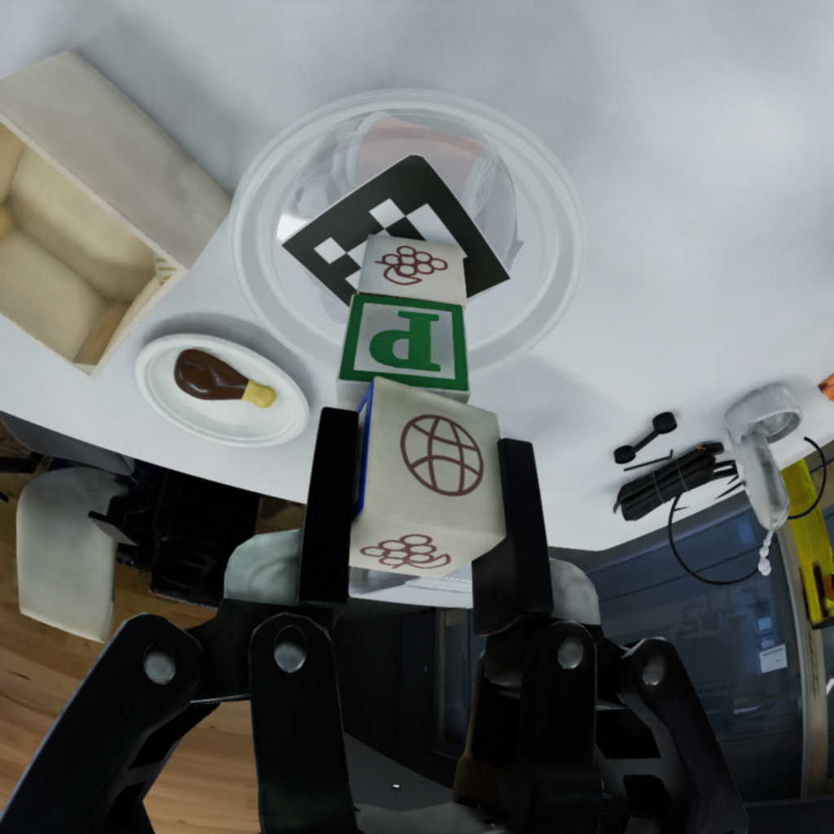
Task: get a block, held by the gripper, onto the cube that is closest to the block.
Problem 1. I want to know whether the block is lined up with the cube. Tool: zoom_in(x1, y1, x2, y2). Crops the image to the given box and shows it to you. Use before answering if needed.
zoom_in(290, 300, 550, 560)
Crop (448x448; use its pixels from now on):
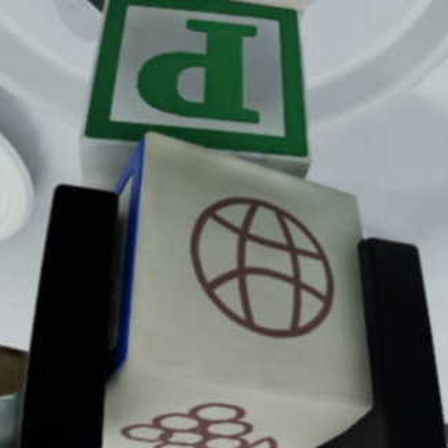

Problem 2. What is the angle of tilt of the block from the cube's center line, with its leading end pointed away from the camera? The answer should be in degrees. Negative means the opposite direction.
5

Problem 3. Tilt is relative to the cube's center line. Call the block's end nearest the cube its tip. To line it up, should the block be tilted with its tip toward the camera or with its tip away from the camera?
Tilt it 5° with its tip toward the camera.
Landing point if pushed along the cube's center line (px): (210, 207)
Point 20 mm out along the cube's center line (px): (179, 346)

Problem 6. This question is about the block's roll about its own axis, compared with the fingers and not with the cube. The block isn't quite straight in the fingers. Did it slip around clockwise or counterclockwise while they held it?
It slipped around clockwise, 11 degrees.

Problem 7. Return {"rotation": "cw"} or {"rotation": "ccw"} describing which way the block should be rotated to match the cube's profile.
{"rotation": "ccw"}

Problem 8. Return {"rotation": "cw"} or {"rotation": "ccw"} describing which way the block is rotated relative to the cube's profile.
{"rotation": "cw"}
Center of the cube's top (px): (186, 213)
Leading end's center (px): (209, 227)
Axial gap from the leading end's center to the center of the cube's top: 3.3 mm

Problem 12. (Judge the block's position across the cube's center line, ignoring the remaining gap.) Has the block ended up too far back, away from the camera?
No

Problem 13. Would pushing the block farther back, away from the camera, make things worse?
No
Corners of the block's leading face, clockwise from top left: (145, 126), (360, 194), (255, 300), (75, 256)
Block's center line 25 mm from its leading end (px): (207, 399)
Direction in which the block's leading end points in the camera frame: [0.00, -0.78, 0.62]

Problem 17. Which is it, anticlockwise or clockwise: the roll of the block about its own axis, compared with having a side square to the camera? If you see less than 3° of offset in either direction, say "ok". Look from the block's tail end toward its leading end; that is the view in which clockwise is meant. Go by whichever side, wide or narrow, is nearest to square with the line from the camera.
Clockwise
